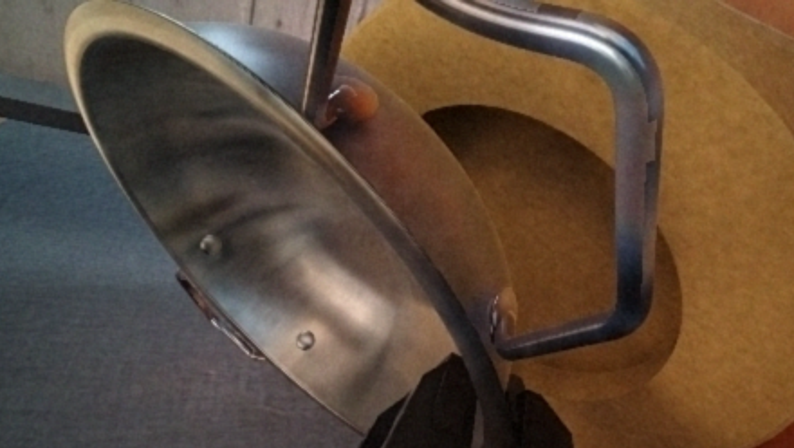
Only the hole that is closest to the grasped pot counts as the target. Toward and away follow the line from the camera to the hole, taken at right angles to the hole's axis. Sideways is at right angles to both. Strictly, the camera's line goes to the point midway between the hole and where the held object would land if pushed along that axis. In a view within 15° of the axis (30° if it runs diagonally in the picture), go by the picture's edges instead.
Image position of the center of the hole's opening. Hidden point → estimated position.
[495, 271]
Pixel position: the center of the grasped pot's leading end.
[376, 202]
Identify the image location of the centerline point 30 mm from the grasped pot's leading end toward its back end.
[270, 294]
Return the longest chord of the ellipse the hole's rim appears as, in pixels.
356 px
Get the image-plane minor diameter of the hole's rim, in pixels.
240 px
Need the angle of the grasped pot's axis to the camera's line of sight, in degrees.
58°
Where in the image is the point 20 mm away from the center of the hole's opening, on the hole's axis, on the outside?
[447, 322]
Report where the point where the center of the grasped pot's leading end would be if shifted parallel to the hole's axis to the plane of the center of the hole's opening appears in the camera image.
[423, 169]
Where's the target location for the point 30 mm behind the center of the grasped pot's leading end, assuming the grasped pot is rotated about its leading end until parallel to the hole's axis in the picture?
[264, 282]
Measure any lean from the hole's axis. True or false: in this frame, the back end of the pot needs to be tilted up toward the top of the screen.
True
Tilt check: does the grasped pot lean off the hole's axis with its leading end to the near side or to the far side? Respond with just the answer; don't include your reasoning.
Near side
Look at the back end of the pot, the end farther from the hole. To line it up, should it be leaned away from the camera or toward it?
Toward it
